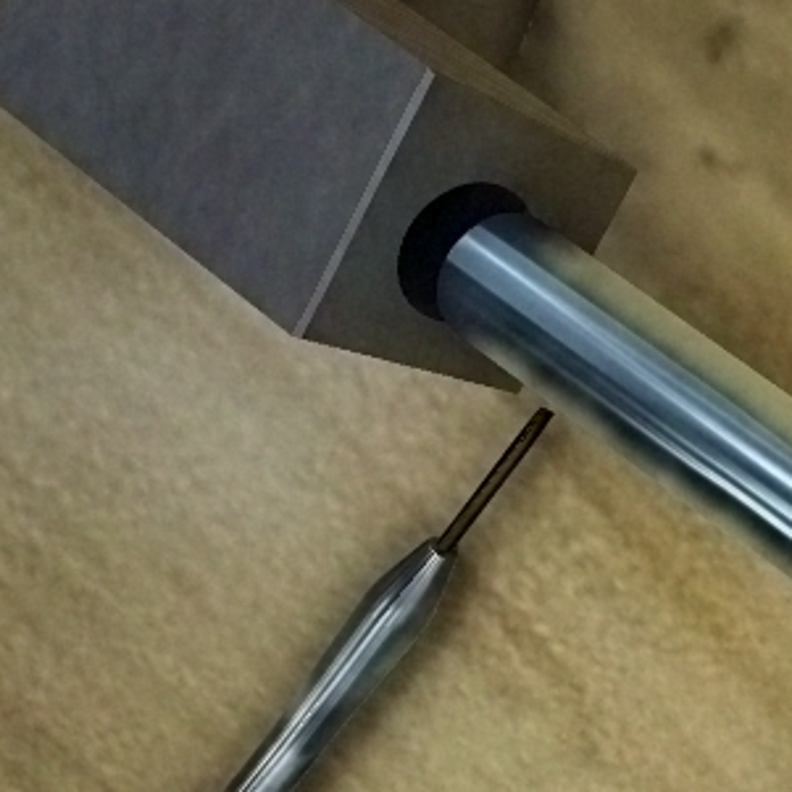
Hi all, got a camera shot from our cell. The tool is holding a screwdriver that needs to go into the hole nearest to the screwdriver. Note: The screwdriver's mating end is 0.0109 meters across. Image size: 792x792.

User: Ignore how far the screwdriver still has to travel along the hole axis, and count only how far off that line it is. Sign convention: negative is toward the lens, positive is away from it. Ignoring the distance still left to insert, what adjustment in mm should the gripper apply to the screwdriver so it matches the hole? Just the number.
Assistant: -2.2
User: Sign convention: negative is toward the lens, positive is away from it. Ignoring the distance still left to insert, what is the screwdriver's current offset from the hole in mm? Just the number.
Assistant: 2.2
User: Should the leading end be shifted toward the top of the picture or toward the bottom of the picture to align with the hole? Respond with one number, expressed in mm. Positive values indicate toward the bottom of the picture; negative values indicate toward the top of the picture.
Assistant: -0.1
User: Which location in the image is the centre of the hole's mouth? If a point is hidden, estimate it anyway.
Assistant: (468, 253)
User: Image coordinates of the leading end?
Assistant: (496, 275)
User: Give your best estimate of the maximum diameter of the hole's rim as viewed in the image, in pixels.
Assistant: 153
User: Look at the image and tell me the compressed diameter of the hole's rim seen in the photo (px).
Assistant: 122
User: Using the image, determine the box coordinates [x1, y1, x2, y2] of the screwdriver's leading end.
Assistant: [432, 209, 556, 339]
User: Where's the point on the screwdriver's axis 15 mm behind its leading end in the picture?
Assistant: (635, 375)
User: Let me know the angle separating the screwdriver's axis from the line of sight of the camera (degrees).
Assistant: 47
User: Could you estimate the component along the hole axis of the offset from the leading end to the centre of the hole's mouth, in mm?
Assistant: 1.2
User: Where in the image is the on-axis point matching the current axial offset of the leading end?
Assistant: (479, 261)
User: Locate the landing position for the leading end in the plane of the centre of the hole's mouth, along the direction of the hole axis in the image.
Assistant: (486, 267)
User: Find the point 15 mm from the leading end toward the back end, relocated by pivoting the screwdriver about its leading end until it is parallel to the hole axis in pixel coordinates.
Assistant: (634, 378)
